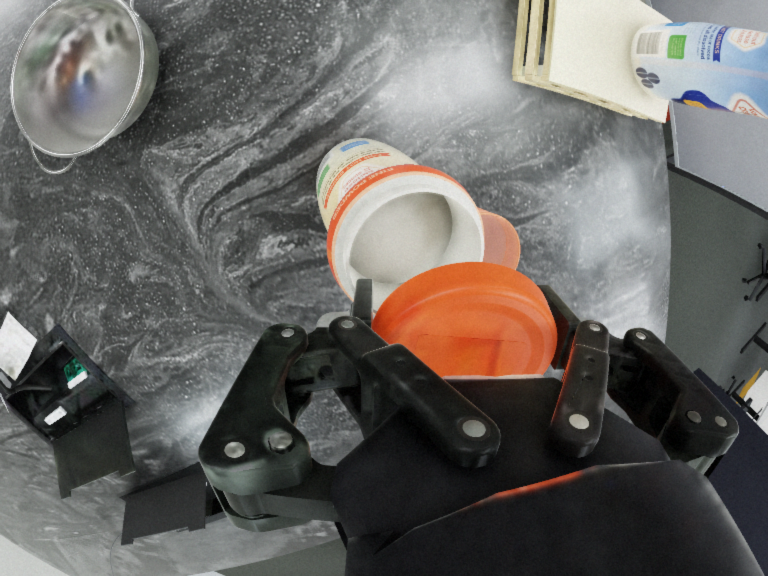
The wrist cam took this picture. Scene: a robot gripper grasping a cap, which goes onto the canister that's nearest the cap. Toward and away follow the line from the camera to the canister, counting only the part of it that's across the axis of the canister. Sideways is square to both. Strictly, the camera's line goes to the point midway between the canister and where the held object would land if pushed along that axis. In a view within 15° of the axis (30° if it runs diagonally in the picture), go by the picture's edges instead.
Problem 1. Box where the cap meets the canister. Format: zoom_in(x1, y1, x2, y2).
zoom_in(250, 90, 670, 510)
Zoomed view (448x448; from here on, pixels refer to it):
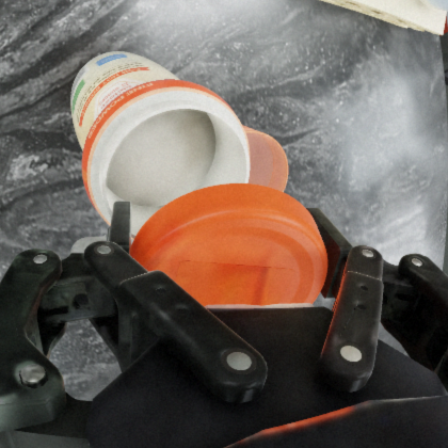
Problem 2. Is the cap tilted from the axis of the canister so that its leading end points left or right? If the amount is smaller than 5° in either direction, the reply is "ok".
right
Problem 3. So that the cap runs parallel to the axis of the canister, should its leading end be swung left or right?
left
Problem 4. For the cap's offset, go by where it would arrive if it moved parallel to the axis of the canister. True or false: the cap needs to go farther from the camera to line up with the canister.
False
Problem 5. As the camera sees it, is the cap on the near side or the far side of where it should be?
the far side
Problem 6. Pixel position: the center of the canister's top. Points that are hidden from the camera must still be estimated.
(179, 181)
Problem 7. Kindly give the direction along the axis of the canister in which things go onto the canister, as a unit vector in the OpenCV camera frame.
[-0.22, -0.47, 0.86]
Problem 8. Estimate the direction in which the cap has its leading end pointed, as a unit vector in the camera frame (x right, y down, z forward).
[0.01, -0.60, 0.80]
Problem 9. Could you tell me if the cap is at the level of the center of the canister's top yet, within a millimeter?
no
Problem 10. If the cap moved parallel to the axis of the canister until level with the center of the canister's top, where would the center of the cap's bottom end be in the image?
(198, 223)
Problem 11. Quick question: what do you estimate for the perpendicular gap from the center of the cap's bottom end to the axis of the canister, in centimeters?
2.3 cm
